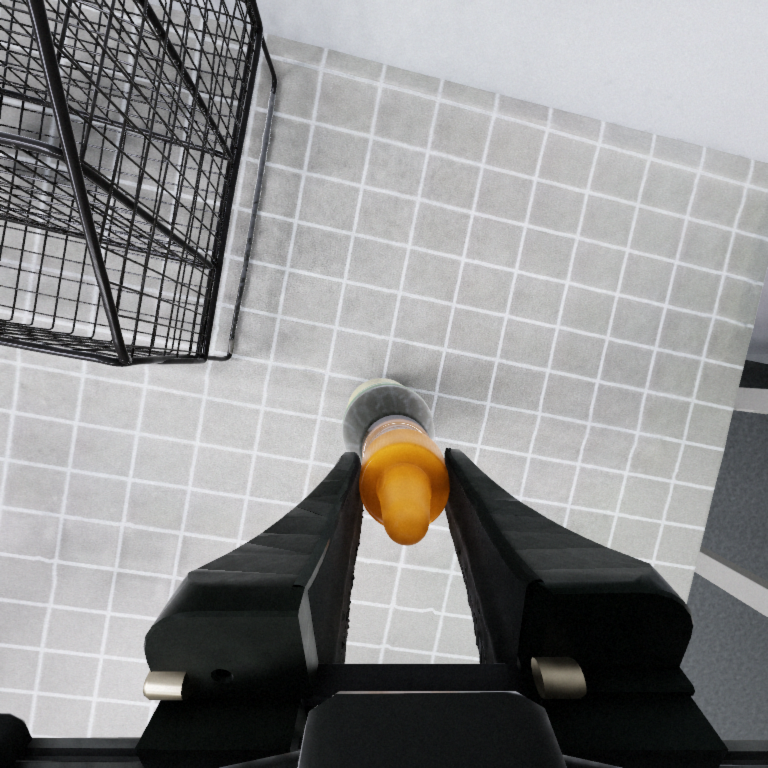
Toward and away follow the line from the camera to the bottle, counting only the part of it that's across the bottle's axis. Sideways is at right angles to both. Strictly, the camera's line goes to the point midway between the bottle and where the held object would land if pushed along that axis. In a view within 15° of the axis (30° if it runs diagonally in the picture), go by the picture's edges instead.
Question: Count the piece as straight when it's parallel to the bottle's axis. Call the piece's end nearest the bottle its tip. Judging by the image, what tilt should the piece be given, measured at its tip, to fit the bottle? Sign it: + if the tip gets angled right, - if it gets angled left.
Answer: -6°

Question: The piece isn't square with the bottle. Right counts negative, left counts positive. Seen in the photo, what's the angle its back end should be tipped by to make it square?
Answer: -6°

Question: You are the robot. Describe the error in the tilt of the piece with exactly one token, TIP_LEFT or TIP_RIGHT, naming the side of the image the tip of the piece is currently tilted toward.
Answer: TIP_RIGHT
